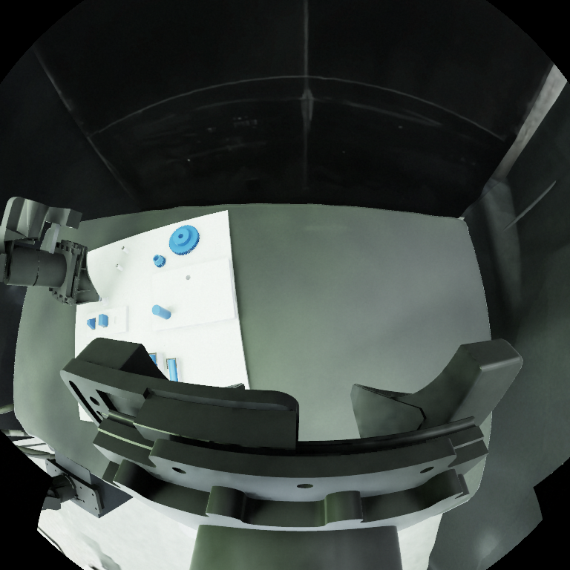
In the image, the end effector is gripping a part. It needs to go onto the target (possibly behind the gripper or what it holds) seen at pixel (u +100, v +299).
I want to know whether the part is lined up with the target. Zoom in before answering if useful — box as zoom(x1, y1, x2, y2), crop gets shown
zoom(50, 250, 150, 350)
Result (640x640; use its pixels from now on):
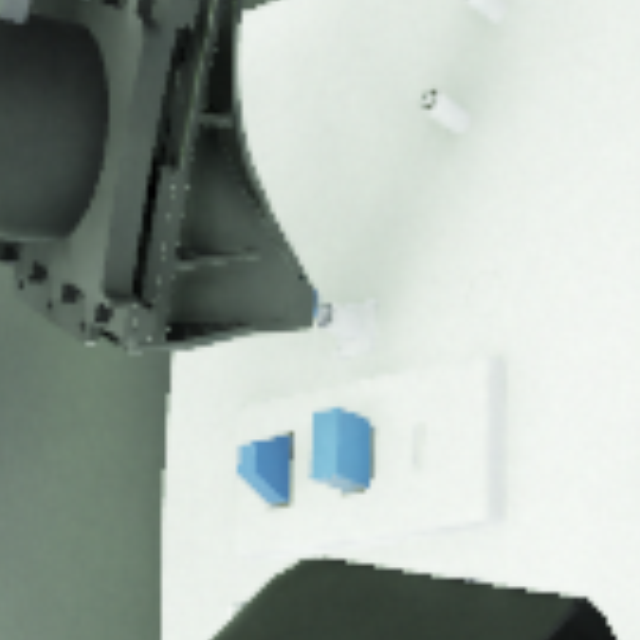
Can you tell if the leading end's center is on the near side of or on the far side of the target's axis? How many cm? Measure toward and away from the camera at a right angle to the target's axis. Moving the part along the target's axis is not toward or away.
Can't tell exactly from this view: somewhere between 0.10 cm to the far side and 1.20 cm to the far side. I'd look again from closer, or from another side.
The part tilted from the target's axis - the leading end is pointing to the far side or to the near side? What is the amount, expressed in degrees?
Unclear from this view: somewhere between 13° to the near side and 21° to the far side. I'd look again from closer, or from another side.
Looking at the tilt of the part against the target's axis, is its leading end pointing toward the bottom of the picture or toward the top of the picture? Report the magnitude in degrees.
Can't tell exactly from this view: somewhere between 21° up and 13° down. A closer look or another angle would help.
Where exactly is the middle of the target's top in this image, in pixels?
(323, 315)
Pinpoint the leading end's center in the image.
(305, 307)
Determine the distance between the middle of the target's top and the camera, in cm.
52.7 cm
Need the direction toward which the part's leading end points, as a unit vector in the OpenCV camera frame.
[0.05, 0.32, 0.95]
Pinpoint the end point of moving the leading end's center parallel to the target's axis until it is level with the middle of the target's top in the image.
(318, 313)
